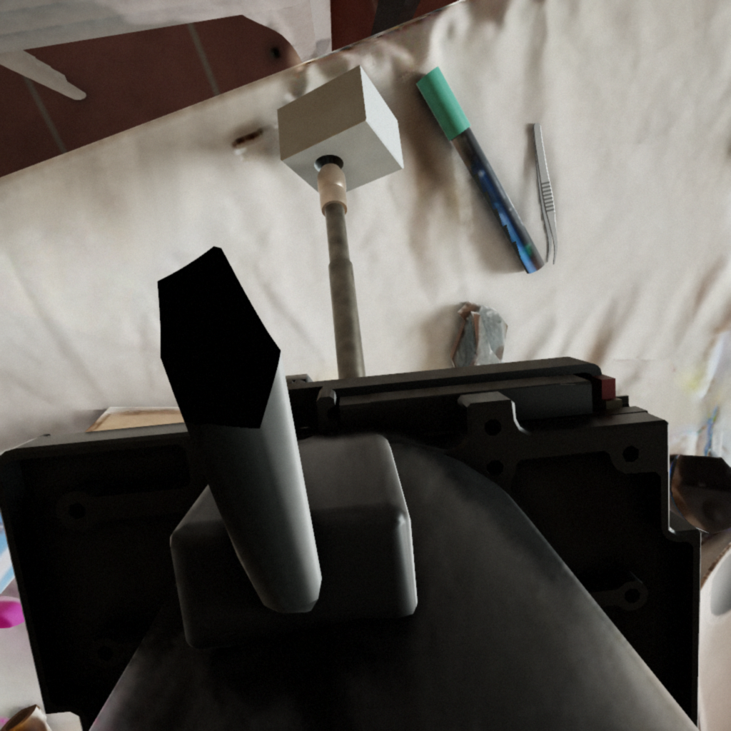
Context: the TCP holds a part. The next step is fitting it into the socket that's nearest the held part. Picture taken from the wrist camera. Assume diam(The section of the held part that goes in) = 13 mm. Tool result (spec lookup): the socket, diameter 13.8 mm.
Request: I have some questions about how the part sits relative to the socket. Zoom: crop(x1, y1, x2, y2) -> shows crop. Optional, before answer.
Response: crop(250, 150, 390, 290)
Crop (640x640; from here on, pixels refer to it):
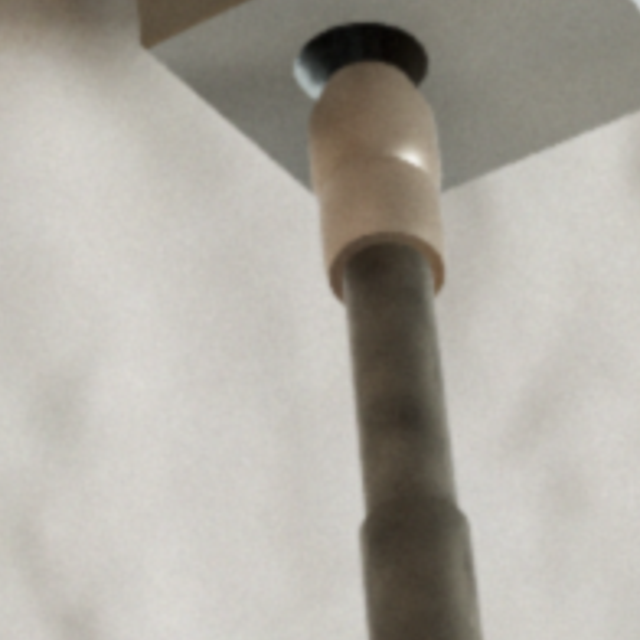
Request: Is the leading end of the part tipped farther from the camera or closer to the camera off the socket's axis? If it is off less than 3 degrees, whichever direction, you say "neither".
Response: farther
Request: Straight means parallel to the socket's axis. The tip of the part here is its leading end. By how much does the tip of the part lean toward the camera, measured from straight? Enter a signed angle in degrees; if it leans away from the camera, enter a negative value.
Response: -13°
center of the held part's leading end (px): (367, 93)
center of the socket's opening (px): (361, 67)
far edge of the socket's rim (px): (365, 109)
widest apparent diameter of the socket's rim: 132 px
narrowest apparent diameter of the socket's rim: 86 px
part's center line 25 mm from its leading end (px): (386, 271)
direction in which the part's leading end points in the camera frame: [-0.11, -0.89, 0.45]
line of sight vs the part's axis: 41 degrees
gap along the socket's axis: 3 mm
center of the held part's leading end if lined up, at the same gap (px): (364, 91)
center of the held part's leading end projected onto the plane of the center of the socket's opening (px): (365, 69)
